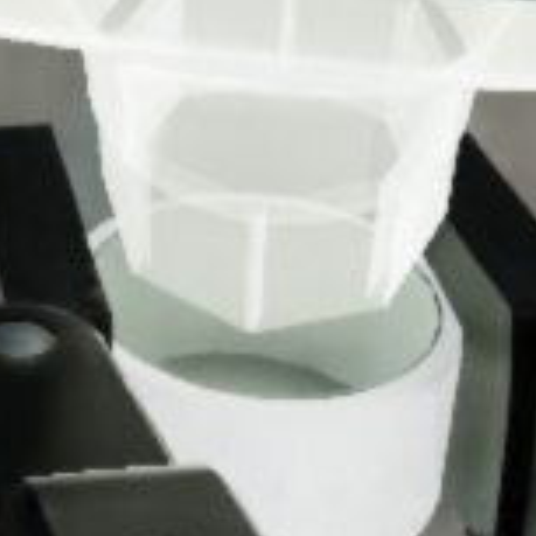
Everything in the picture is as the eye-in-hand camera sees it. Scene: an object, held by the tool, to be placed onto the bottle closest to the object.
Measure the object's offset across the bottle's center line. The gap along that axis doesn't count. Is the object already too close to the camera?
Yes
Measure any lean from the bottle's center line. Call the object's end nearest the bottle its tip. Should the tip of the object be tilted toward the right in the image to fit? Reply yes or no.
no
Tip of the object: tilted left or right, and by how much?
Right by 2°
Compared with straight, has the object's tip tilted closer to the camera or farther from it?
Farther from the camera.
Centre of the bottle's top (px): x=270, y=192
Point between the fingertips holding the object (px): x=204, y=220
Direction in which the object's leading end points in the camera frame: [-0.01, -0.90, -0.43]
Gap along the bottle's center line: 9 mm
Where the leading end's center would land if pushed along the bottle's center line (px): x=264, y=223
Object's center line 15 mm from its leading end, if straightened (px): x=254, y=395
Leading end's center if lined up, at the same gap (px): x=265, y=262
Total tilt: 23 degrees
